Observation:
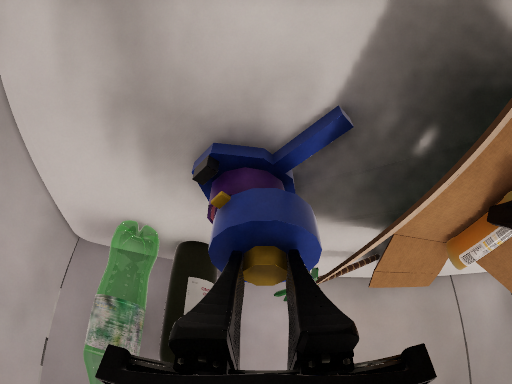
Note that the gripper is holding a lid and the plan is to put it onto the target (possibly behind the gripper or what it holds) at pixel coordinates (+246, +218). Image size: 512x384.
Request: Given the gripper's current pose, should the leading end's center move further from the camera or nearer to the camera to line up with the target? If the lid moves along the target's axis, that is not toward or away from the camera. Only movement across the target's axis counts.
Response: further
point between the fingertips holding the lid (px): (265, 263)
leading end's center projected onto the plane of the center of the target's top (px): (264, 208)
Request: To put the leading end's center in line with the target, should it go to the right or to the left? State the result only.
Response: left
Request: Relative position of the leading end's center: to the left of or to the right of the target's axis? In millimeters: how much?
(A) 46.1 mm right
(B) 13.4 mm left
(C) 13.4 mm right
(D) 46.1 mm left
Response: C
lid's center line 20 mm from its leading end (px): (265, 249)
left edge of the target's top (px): (206, 216)
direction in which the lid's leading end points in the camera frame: [0.02, -0.66, 0.75]
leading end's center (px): (264, 226)
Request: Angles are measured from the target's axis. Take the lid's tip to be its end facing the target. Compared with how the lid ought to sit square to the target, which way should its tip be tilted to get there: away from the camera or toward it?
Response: Toward it
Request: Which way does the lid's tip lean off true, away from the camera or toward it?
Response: Away
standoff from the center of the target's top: 15.3 mm
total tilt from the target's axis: 9°
